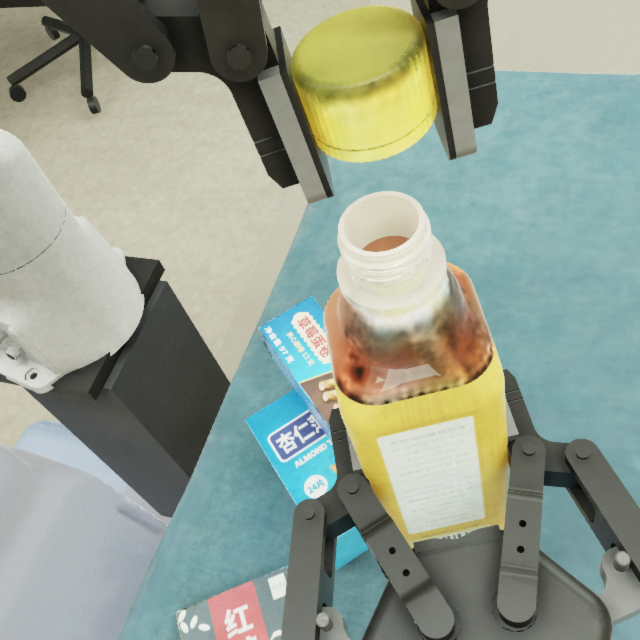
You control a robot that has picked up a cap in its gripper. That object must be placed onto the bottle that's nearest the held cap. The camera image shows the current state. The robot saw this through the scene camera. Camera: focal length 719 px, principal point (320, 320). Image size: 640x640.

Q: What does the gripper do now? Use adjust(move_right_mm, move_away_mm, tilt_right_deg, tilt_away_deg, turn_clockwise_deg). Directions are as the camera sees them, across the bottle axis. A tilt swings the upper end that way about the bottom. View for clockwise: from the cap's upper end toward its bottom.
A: adjust(-3.8, -0.6, 3, 0, 0)
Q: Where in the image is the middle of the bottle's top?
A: (381, 222)
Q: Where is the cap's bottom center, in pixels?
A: (374, 118)
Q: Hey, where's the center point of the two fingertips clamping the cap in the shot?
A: (379, 139)
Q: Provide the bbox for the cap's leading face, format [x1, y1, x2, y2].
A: [313, 77, 438, 164]
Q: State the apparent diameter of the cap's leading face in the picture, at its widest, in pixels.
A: 128 px
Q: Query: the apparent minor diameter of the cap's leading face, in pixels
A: 81 px
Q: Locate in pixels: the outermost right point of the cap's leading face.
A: (436, 100)
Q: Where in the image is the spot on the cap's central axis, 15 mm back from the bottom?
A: (360, 67)
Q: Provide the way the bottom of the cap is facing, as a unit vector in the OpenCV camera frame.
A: [0.27, 0.56, 0.78]
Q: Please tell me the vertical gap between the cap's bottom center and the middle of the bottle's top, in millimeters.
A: 35 mm
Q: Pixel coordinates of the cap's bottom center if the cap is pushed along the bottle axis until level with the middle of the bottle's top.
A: (393, 218)
